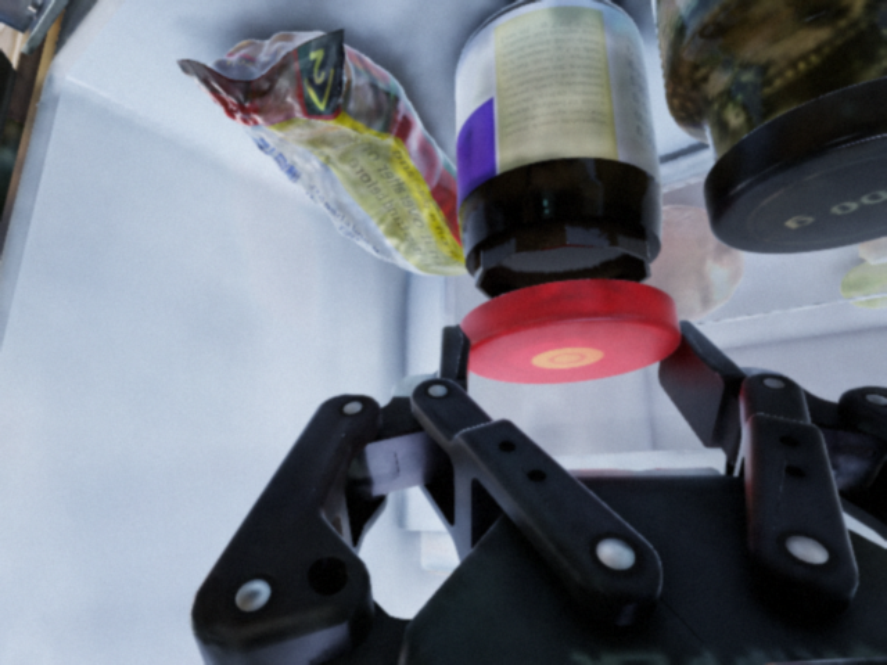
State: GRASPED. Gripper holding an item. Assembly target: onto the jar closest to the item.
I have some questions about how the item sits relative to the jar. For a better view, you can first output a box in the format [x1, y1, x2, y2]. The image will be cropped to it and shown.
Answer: [350, 110, 710, 470]
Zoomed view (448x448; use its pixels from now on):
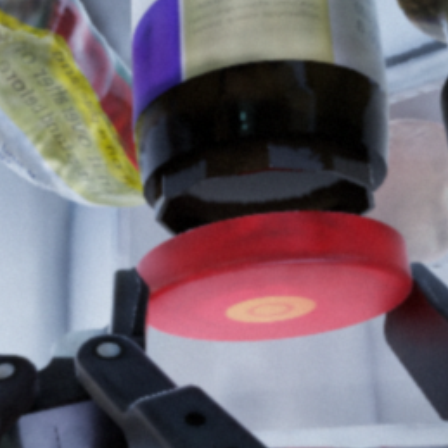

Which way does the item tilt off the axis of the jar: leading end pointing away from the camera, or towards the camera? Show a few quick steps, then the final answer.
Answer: If it were straight, the item would be seen about 74° from end-on
It's seen about 70° from end-on
Its tail end leans 74 - 70 = 4° towards the camera, so its leading end points away from the camera
So: Away

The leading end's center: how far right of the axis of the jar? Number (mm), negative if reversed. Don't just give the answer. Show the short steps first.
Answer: Leading end at (265, 267), jar at (262, 213)
Gap along the axis ≈ 18.2 mm
Pushed straight on, it lands at (260, 198)
Its miss has a component of 0.9 px left
Scale that way ≈ 3.95 px/mm
Offset = 0.9 / 3.95 = 0.2 mm
So: -0.2

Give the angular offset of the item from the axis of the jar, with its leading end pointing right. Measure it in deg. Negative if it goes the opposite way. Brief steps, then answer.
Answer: Leading end at (265, 267)
10 mm back along its center line: (269, 305)
If it were straight, that would be at (268, 306)
The difference has a component of 1.8 px right
At about 4.28 px/mm, that's 1.8 / 4.28 = 0.4 mm
Its tail end leans asin(0.4 / 10) = 2° that way, so its leading end points left
So: -2

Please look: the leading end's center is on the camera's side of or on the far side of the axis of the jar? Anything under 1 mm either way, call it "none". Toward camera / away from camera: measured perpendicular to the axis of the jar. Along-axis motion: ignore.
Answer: Camera's side

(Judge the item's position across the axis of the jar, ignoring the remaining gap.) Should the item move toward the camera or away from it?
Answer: away

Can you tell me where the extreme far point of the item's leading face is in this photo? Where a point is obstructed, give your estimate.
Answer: (268, 304)

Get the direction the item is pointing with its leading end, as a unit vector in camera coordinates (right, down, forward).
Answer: [-0.03, -0.94, 0.34]

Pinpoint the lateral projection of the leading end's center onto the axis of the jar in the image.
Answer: (267, 278)
